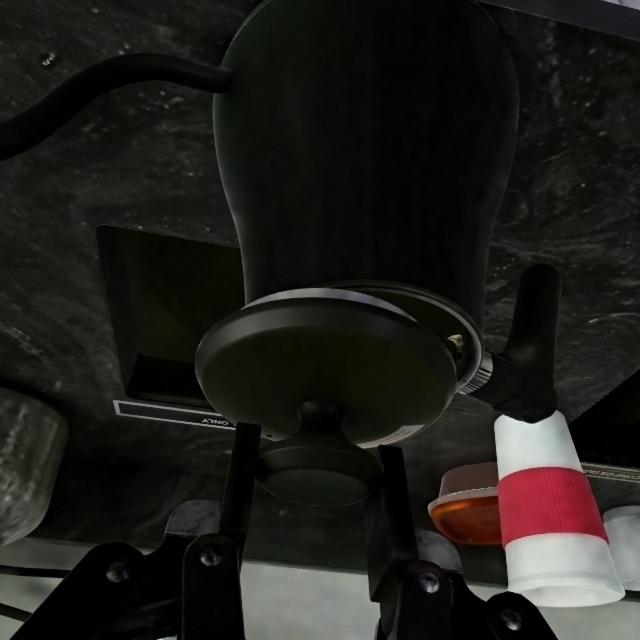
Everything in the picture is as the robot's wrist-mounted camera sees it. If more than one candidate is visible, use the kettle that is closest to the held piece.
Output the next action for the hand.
Move the held piece 1.24 cm to the right and 0.89 cm further from the camera. Then push it straight in.

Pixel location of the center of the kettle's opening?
(362, 362)

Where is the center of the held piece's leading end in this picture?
(326, 354)

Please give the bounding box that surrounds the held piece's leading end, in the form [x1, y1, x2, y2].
[223, 287, 432, 404]

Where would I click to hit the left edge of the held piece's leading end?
(223, 349)

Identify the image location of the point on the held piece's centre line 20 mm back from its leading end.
(322, 408)

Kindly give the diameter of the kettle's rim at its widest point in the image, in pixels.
224

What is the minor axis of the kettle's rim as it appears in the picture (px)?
123

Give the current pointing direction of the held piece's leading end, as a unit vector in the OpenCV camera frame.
[0.07, -0.80, 0.60]

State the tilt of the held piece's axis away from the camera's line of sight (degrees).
57

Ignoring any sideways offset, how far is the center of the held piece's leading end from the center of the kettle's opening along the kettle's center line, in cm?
0.29 cm

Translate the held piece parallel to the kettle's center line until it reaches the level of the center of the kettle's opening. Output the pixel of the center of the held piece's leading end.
(326, 347)

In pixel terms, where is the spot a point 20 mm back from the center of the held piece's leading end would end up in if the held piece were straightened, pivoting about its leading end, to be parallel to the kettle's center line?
(323, 408)

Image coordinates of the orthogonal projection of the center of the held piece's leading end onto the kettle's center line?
(362, 370)
